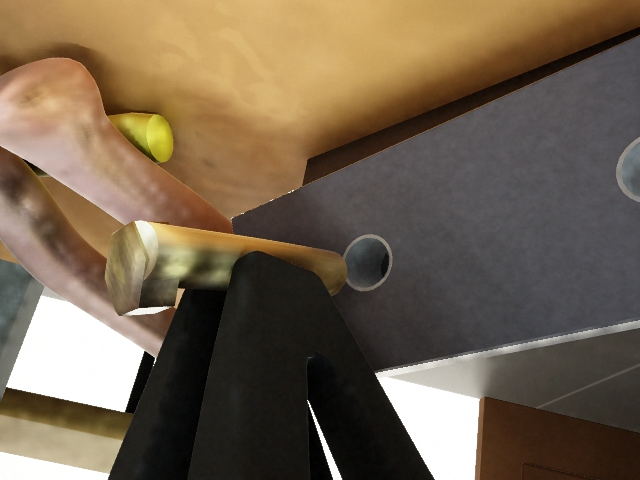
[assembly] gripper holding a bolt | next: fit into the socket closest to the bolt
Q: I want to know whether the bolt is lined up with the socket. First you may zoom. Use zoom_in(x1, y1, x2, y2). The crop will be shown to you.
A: zoom_in(140, 110, 460, 430)
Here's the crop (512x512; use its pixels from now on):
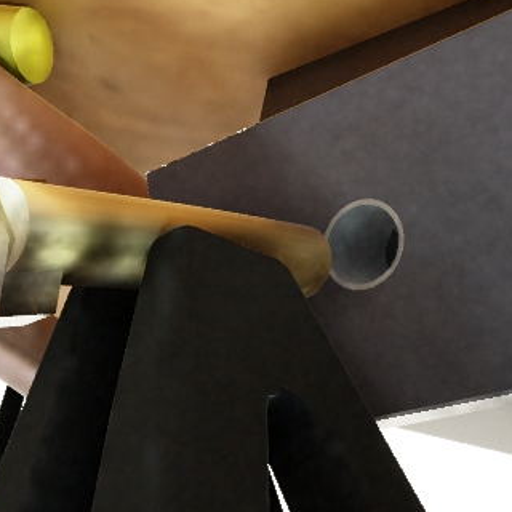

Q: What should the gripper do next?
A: Swing the bolt's back end 4.2° to the far side, pivoting on its leading end. Shift the bolt 2.6 mm toward the top of the picture. Then guide it straight in.

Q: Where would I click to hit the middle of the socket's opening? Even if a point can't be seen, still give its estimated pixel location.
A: (362,244)

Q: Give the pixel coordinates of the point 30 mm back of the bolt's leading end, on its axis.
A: (86,240)

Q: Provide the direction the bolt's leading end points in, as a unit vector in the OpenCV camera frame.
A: [0.60, 0.10, 0.79]

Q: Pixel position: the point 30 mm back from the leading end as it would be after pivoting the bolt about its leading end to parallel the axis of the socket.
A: (68,246)

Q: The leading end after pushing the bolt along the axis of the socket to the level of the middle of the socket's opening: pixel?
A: (358,267)
